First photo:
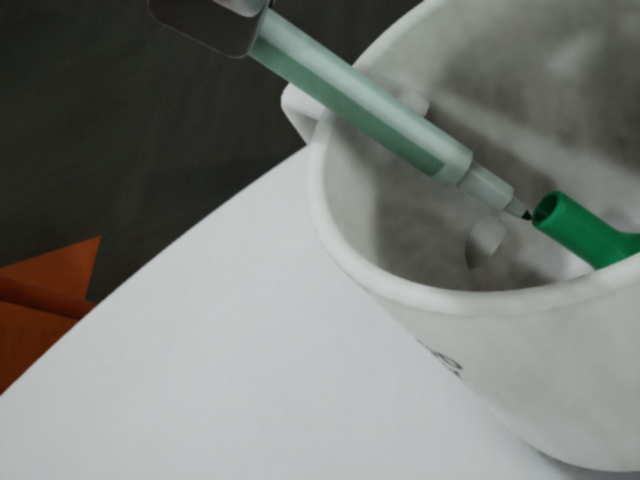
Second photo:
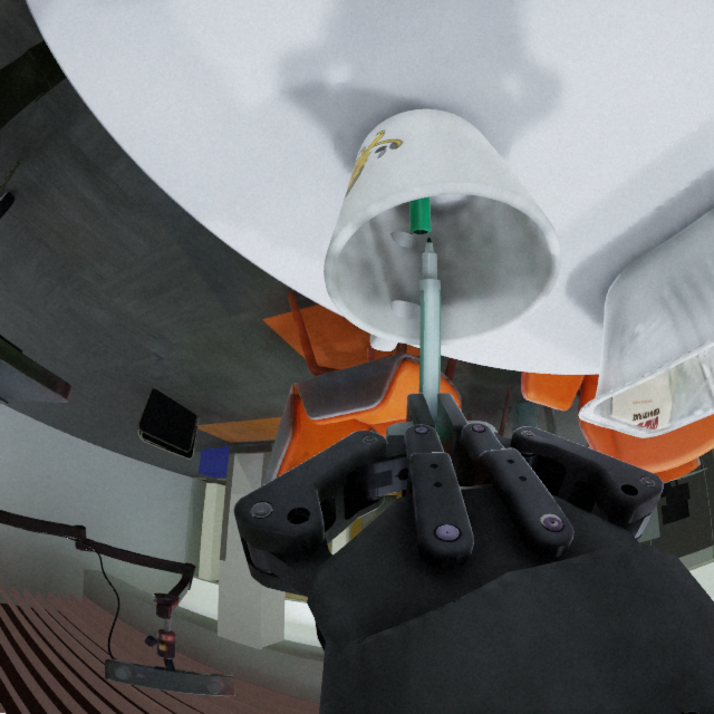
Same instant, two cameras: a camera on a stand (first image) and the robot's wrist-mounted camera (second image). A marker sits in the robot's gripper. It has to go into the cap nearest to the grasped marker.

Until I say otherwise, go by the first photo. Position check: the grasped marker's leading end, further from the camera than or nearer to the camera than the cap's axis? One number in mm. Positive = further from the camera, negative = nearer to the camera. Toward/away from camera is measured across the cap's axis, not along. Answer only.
-1.9

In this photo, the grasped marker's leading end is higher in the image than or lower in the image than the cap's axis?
Lower

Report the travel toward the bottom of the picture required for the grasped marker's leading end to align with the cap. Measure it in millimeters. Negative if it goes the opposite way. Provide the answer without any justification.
-3.9

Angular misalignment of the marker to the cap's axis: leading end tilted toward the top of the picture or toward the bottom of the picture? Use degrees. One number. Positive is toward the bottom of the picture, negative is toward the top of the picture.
0.2

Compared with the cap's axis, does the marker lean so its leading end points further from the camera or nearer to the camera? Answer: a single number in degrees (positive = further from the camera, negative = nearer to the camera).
0.3
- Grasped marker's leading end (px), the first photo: (531, 219)
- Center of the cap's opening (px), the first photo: (546, 208)
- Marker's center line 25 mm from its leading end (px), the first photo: (445, 160)
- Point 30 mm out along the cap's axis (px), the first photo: (443, 138)
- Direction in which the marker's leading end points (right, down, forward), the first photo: [0.82, 0.51, 0.27]
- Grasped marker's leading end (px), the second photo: (429, 237)
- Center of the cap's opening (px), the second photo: (420, 232)
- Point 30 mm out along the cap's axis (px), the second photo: (421, 293)
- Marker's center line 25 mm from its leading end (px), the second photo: (430, 288)
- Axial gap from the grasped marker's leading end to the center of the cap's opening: 2.3 mm
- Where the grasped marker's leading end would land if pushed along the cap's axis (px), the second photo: (428, 232)
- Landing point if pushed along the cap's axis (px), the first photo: (539, 224)

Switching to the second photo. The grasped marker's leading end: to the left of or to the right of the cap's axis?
Right

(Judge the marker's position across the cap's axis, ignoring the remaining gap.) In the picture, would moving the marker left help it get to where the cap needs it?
Yes
